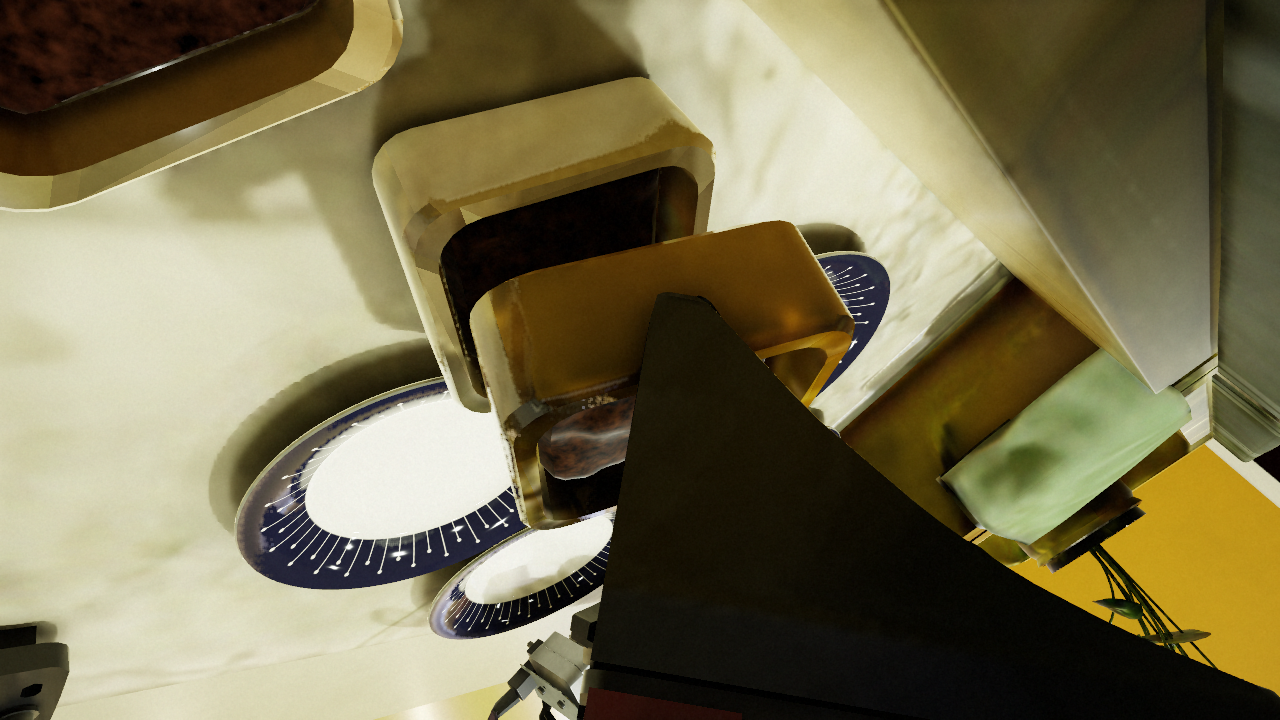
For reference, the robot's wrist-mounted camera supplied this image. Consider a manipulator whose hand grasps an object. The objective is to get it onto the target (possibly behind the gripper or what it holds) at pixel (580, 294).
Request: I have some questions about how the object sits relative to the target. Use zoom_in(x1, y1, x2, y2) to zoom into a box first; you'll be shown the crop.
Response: zoom_in(270, 0, 920, 650)
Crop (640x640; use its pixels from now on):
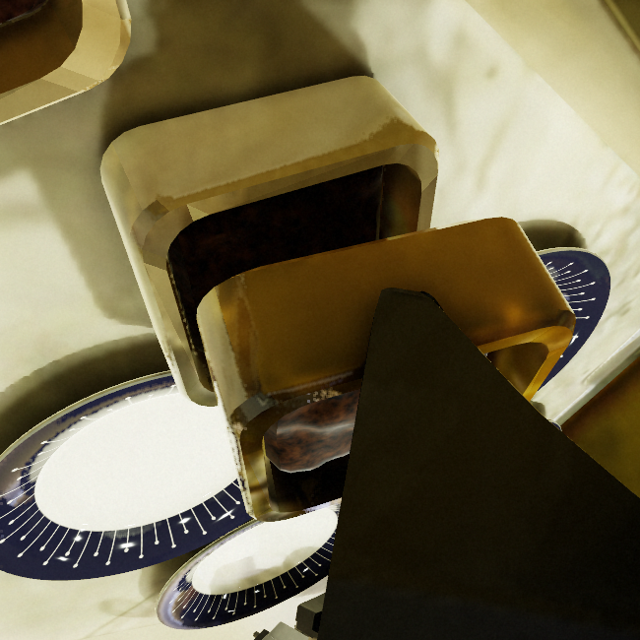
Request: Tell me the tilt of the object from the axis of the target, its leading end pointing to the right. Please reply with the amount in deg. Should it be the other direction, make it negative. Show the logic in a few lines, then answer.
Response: Leading end at (354, 331)
10 mm back along its center line: (365, 357)
If it were straight, that would be at (369, 353)
The difference has a component of 5.0 px to the left
At about 3.27 px/mm, that's 5.0 / 3.27 = 1.5 mm
Its tail end leans asin(1.5 / 10) = 9° that way, so its leading end points to the right
So: +9
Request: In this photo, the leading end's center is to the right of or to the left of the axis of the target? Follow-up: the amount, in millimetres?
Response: 6.1 mm right
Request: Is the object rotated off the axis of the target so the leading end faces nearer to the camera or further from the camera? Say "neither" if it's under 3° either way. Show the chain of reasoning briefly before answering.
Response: If it were straight, the object would be seen about 56° from end-on
It's seen about 61° from end-on
Its tail end leans 61 - 56 = 5° further from the camera, so its leading end points nearer to the camera
So: Nearer
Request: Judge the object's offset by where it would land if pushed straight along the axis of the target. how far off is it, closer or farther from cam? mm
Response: farther, 9.9 mm
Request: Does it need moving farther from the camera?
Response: No.
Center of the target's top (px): (306, 290)
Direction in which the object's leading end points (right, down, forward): [-0.34, -0.82, 0.46]
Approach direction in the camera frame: [-0.45, -0.71, 0.53]
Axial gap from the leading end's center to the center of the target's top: 16.2 mm
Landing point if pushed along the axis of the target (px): (332, 296)
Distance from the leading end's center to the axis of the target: 11.6 mm
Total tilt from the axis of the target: 10°
